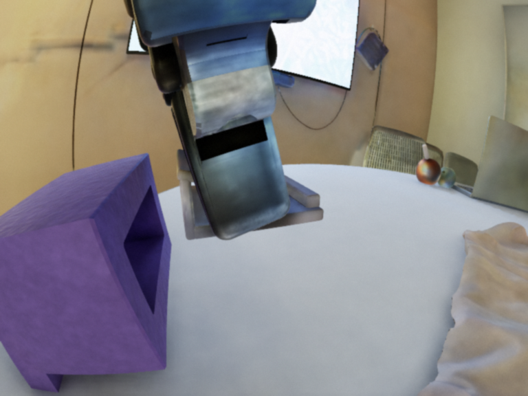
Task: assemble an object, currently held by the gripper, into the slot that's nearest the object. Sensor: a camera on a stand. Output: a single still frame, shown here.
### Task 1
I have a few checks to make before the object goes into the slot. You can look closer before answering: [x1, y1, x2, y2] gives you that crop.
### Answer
[30, 76, 350, 396]
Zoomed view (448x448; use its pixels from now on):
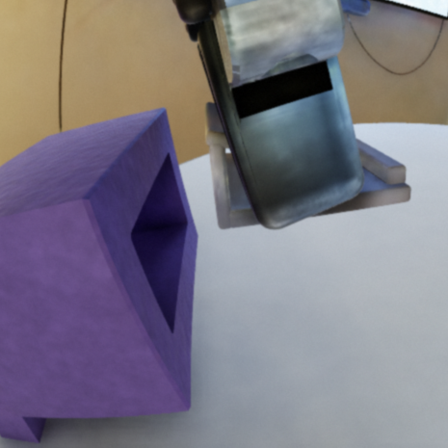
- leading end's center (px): (208, 154)
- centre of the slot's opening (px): (167, 226)
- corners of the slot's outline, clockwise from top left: (168, 151), (187, 221), (173, 335), (129, 235)
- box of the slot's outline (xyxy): [129, 151, 187, 335]
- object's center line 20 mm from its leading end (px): (289, 145)
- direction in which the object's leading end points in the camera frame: [-0.95, 0.11, -0.30]
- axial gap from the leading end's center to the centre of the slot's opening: 10.5 mm
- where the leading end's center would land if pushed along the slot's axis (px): (166, 162)
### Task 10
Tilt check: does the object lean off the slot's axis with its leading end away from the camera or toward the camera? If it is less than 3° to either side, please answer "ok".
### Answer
toward
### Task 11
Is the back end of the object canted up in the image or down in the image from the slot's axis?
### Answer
down
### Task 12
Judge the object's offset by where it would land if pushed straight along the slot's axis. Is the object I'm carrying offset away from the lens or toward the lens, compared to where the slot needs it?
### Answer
It's offset away from the lens.
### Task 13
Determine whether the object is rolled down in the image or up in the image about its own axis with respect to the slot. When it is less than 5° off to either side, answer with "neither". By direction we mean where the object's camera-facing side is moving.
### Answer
neither
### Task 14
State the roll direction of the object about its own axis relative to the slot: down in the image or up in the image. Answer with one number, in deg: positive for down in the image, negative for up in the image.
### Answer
-1
